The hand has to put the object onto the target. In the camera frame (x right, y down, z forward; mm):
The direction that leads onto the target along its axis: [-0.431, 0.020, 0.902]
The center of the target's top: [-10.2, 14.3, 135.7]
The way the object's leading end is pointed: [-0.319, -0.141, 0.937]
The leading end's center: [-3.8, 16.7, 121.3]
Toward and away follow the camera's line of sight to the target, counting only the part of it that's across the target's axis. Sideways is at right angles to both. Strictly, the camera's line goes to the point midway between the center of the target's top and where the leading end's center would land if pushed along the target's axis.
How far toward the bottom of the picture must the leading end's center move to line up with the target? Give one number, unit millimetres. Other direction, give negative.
-3
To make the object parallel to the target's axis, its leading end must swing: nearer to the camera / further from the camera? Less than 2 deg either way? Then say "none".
nearer
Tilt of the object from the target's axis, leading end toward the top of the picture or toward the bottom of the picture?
up
